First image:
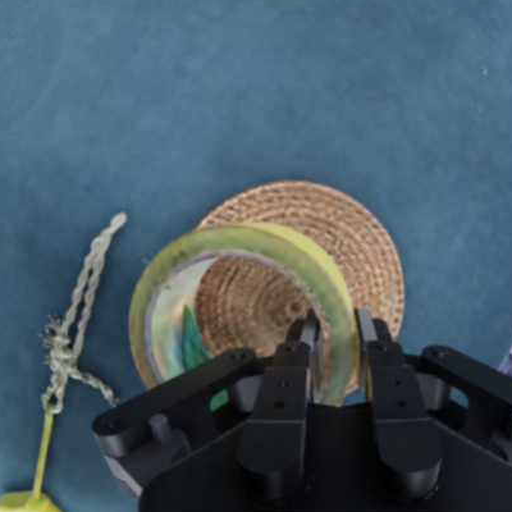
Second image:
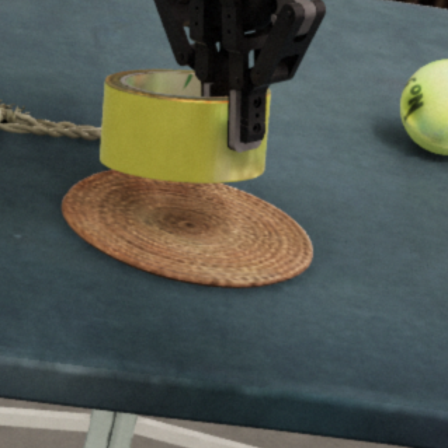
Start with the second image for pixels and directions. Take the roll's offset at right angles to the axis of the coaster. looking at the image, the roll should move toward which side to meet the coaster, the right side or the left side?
the right side
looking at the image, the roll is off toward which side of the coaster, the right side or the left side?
the left side
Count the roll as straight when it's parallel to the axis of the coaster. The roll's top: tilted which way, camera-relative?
Away from the camera.
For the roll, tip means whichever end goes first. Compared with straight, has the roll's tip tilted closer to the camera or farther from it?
Closer to the camera.
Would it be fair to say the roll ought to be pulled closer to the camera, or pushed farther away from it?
pulled
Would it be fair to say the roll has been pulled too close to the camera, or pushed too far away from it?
pushed
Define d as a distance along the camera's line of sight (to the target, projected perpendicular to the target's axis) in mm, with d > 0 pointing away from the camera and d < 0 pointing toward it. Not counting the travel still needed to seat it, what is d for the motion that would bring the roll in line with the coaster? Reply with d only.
-16.5
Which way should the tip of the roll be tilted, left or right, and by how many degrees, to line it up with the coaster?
Left, 9 degrees
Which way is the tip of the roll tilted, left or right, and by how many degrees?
Right, 9 degrees
